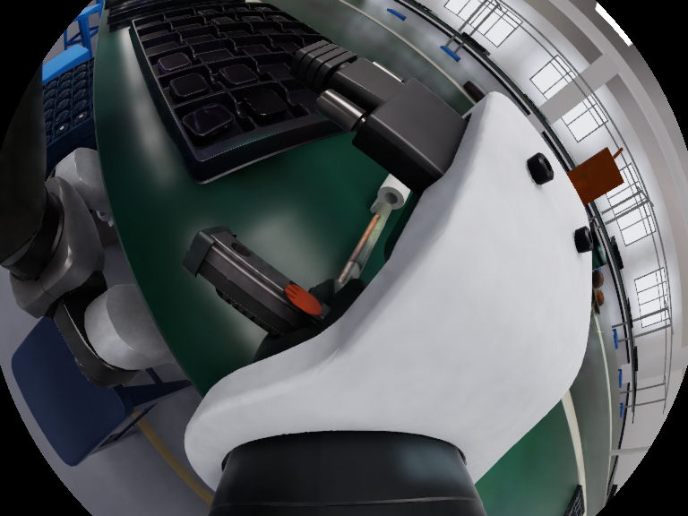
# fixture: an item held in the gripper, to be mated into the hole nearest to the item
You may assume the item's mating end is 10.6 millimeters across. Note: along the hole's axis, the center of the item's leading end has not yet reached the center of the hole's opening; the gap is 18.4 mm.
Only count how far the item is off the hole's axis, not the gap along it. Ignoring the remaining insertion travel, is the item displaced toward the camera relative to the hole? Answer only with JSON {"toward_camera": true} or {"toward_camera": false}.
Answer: {"toward_camera": true}
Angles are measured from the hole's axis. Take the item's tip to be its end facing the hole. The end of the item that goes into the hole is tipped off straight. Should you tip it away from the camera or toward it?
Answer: toward
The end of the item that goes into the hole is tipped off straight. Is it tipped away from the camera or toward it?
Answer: away
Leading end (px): (386, 206)
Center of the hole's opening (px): (390, 198)
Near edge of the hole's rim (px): (393, 193)
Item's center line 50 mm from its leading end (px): (362, 250)
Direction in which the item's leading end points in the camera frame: [0.43, -0.72, 0.54]
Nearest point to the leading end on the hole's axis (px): (383, 211)
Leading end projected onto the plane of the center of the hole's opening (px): (394, 193)
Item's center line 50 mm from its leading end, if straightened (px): (360, 251)
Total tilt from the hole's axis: 3°
